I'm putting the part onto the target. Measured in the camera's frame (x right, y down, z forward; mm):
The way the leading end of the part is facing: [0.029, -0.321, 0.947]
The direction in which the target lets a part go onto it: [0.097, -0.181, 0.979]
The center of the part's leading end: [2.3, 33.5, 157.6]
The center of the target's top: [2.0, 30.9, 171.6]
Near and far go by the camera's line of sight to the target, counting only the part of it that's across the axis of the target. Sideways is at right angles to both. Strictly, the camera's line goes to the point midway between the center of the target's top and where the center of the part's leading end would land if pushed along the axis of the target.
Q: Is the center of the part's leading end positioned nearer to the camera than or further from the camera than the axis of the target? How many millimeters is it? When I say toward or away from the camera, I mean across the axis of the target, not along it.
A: nearer, 0.4 mm
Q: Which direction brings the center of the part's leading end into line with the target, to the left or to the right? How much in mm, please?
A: left, 1.6 mm
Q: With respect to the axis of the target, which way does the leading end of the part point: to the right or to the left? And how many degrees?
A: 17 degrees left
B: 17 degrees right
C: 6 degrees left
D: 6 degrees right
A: C
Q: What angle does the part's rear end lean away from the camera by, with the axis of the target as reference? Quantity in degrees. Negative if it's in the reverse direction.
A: 7
